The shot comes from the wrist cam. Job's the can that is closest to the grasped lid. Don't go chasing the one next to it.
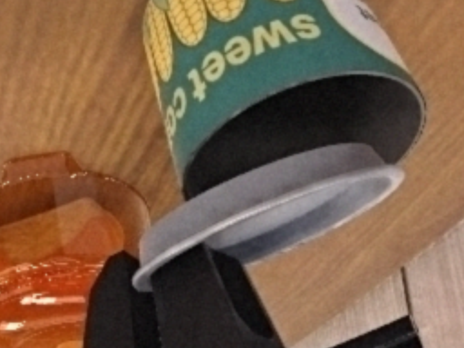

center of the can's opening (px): [308, 159]
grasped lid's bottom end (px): [258, 204]
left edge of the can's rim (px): [191, 202]
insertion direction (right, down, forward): [-0.25, -0.81, 0.53]
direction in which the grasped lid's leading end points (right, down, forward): [-0.36, -0.88, 0.30]
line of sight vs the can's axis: 60.0°
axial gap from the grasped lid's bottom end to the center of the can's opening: 9.7 mm
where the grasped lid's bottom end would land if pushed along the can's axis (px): [247, 170]
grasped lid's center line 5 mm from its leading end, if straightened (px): [264, 222]

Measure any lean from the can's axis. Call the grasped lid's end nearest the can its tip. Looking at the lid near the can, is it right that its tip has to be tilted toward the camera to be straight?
No

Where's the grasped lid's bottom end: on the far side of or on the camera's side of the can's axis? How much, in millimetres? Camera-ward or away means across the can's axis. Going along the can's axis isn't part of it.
camera's side, 5.1 mm

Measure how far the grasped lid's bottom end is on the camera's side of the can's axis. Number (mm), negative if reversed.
5.1
